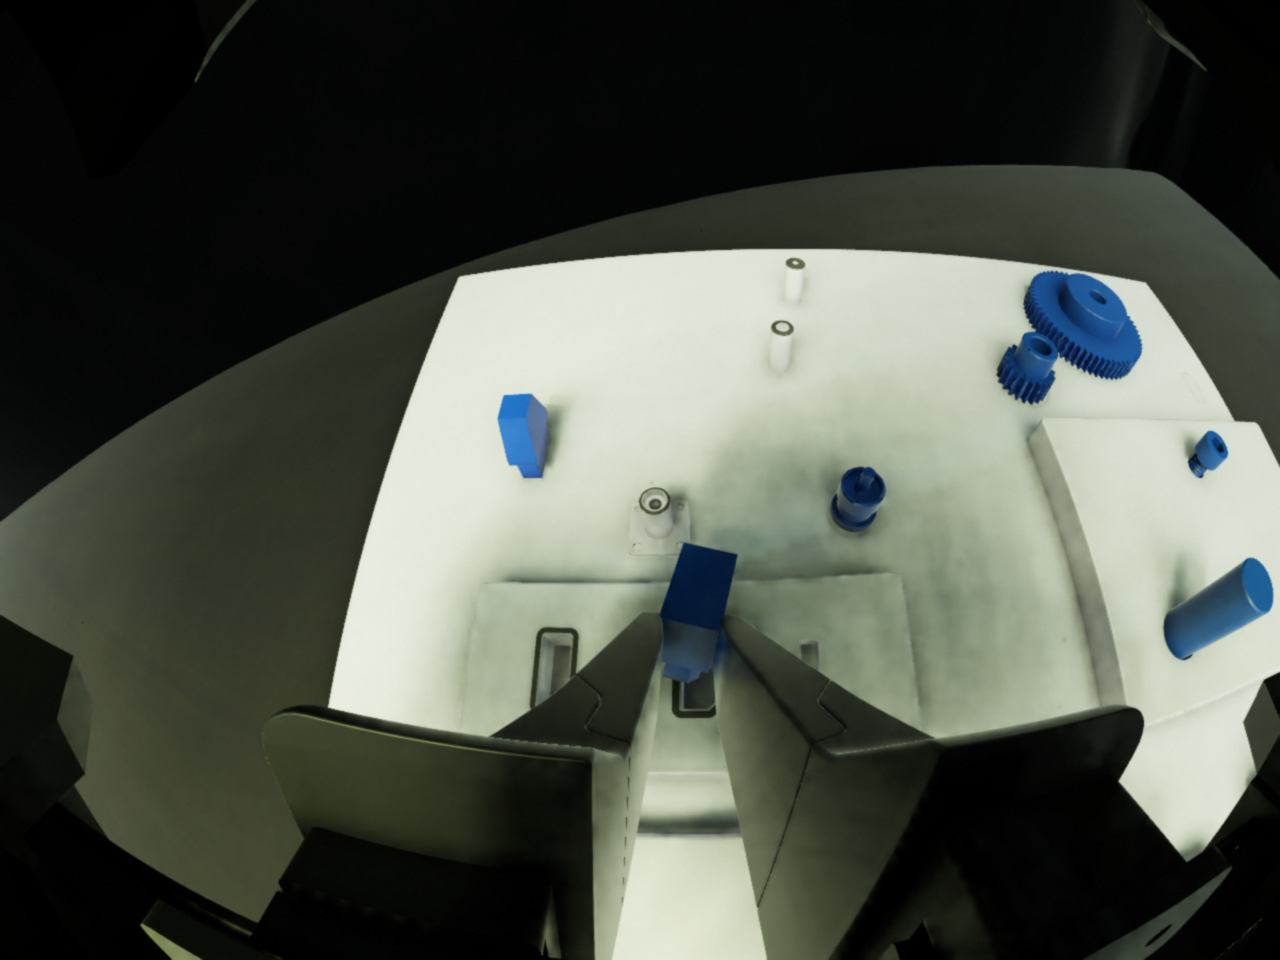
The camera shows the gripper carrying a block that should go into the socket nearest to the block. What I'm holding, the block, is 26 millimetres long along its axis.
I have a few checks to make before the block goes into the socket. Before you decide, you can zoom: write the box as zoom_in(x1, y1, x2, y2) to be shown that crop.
zoom_in(560, 530, 780, 750)
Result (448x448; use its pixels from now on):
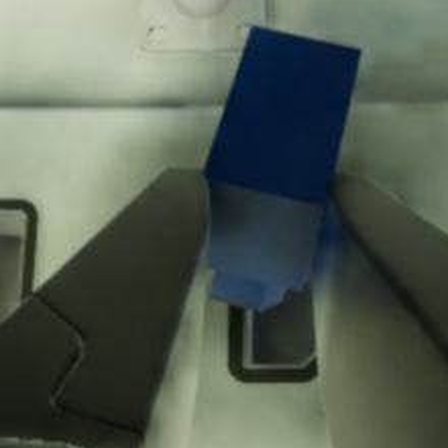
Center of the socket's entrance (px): (290, 288)
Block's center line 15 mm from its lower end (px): (274, 175)
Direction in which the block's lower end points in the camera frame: [-0.03, 0.77, 0.64]
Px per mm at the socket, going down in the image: 8.0
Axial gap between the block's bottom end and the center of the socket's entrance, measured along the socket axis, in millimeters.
Unclear from nearly end-on: roughly 0 to 9 mm. A look from the side would help.
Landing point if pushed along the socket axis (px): (261, 259)
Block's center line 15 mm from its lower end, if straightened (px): (255, 215)
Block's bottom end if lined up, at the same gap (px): (289, 280)
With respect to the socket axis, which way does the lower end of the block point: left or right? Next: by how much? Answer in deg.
8 deg left
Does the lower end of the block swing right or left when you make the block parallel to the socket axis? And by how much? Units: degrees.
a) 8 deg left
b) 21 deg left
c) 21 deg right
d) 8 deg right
d
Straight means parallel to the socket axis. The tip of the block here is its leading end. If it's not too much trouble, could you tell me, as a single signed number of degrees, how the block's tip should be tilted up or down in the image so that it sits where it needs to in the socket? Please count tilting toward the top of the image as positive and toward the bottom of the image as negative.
+18°
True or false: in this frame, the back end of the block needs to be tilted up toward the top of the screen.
False
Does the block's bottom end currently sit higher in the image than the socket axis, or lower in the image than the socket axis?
Higher
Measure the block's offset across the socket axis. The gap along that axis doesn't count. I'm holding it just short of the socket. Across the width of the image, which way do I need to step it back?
To the right.
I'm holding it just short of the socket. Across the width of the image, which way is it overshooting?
To the left.
